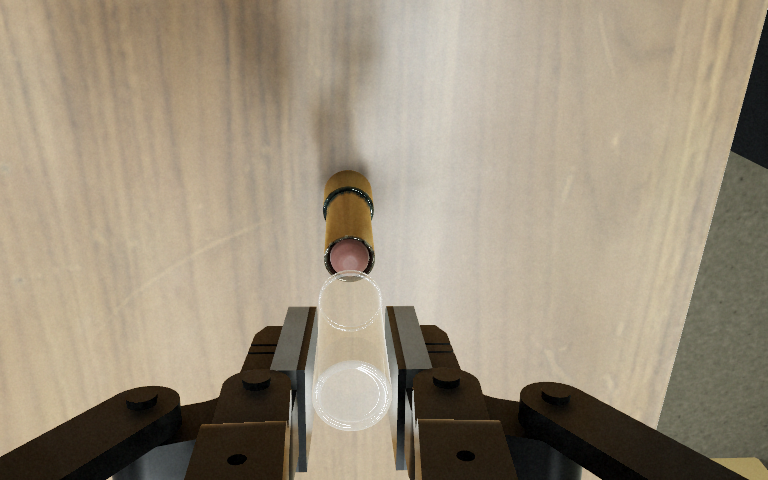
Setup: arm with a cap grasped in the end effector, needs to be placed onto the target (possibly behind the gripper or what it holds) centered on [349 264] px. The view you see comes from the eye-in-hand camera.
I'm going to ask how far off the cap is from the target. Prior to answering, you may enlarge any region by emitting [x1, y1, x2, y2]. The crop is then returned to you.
[250, 220, 410, 380]
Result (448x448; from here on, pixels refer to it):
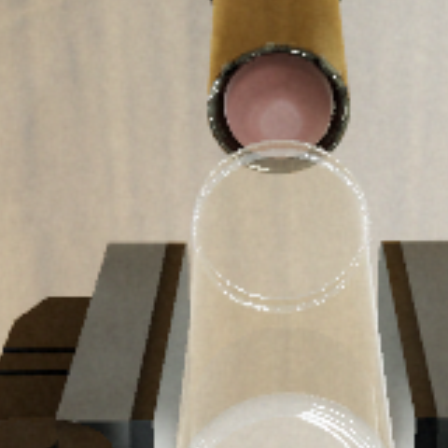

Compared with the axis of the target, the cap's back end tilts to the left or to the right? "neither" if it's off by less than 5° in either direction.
neither

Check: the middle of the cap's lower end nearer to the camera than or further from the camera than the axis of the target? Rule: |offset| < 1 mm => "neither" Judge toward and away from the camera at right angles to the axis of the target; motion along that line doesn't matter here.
Further

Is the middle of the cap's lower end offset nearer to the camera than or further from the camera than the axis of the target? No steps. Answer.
Further

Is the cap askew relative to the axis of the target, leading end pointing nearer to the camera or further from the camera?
Further

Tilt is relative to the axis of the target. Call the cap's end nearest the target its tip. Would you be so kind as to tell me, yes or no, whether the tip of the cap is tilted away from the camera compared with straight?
Yes
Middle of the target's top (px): (279, 124)
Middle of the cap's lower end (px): (280, 220)
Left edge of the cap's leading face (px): (193, 222)
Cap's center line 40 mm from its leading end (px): (284, 414)
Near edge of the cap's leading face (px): (279, 138)
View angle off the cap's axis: 24°
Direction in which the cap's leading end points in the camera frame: [-0.06, -0.31, 0.95]
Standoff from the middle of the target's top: 3.0 mm
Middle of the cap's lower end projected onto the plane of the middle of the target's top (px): (280, 206)
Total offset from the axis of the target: 9.6 mm
